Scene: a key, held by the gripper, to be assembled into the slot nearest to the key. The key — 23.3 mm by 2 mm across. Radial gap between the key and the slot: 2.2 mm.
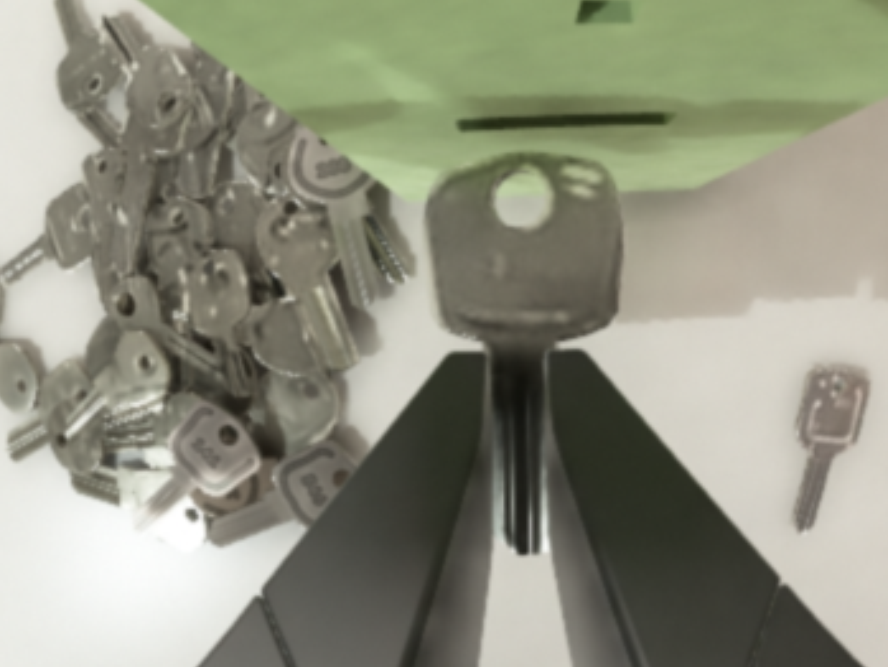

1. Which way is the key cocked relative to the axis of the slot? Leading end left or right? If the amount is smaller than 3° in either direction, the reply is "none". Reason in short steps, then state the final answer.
Leading end at (519,152)
30 mm back along its center line: (525,417)
If it were straight, that would be at (533,414)
The difference has a component of 7.7 px left
At about 8.82 px/mm, that's 7.7 / 8.82 = 0.9 mm
Its tail end leans asin(0.9 / 30) = 2° that way, so its leading end points right
=> none
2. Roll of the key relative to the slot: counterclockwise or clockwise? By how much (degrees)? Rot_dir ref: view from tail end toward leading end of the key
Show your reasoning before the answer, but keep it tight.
Across its leading end, its midline runs from (451,158) to (590,147)
Matched to the slot, that would run from (447,153) to (590,151)
So it's rolled about 15° counterclockwise
=> Counterclockwise, 15°
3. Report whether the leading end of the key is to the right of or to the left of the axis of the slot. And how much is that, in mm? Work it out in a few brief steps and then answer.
Leading end at (519,152), slot at (566,121)
Gap along the axis ≈ 5.0 mm
Pushed straight in, it lands at (517,110)
Its miss has a component of 48.9 px left
Scale that way ≈ 8.3 px/mm
Offset = 48.9 / 8.3 = 5.9 mm
=> Left, 5.9 mm
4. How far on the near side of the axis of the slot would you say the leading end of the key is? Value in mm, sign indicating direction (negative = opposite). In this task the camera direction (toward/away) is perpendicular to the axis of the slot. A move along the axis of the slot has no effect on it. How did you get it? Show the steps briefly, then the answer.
Leading end at (519,152), slot at (566,121)
Gap along the axis ≈ 5.0 mm
Pushed straight in, it lands at (517,110)
Its miss has a component of 13.6 px to the near side
Scale that way ≈ 2.06 px/mm
Offset = 13.6 / 2.06 = 6.6 mm
=> 6.6
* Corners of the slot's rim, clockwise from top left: (454,119), (679,112), (667,124), (458,131)
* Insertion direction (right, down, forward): [-0.05, -1.00, 0.03]
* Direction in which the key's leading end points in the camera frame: [-0.02, -1.00, 0.07]
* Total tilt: 3°
